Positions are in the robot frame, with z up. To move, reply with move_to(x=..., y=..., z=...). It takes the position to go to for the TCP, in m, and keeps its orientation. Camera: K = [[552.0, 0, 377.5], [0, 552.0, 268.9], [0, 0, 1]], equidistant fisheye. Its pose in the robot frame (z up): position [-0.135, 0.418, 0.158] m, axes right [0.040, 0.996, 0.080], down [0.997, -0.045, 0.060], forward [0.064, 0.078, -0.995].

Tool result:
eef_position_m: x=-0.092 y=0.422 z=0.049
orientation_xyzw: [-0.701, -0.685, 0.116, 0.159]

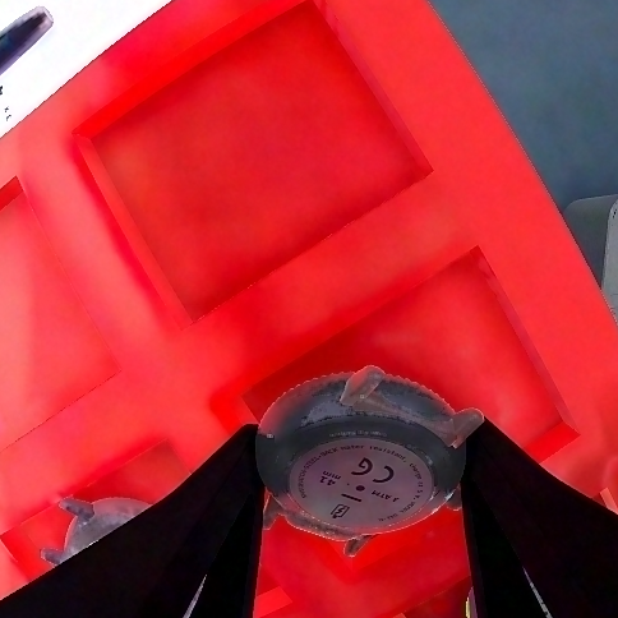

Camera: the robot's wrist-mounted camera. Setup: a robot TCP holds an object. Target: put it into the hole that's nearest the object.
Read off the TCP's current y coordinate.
0.422 m
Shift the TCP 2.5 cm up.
move_to(x=-0.092, y=0.422, z=0.074)
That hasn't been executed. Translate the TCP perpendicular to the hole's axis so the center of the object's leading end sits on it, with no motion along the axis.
move_to(x=-0.091, y=0.435, z=0.049)
